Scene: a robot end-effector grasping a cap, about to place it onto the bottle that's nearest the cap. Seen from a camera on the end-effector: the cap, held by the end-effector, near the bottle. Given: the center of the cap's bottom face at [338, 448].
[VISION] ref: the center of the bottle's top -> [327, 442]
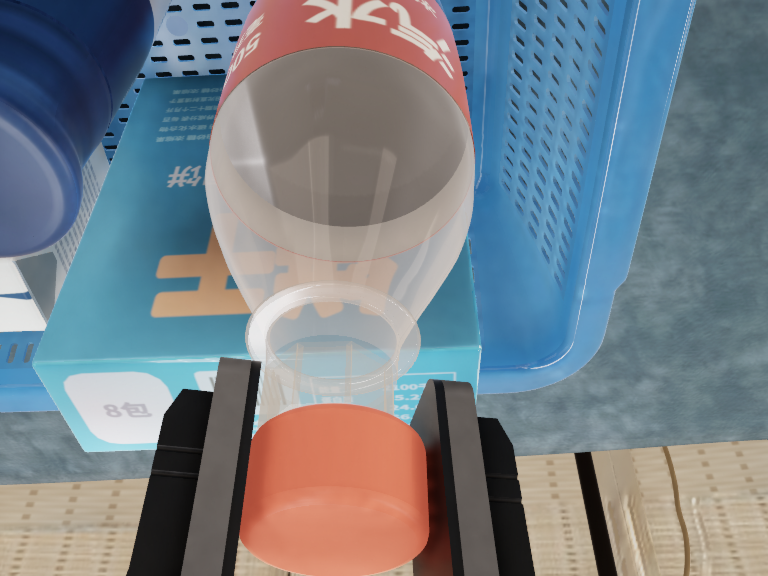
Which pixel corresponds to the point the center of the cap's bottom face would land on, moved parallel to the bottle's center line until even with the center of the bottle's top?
[338, 442]
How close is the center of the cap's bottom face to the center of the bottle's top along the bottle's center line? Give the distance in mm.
1.2 mm
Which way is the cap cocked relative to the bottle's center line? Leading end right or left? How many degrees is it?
0°
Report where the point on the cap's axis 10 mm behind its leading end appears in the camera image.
[335, 503]
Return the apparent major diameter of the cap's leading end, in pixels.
174
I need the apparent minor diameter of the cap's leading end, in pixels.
91
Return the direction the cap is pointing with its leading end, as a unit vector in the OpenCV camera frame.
[0.00, -0.73, 0.68]
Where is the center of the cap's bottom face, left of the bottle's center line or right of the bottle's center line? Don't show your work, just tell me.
Right
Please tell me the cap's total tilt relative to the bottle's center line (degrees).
1
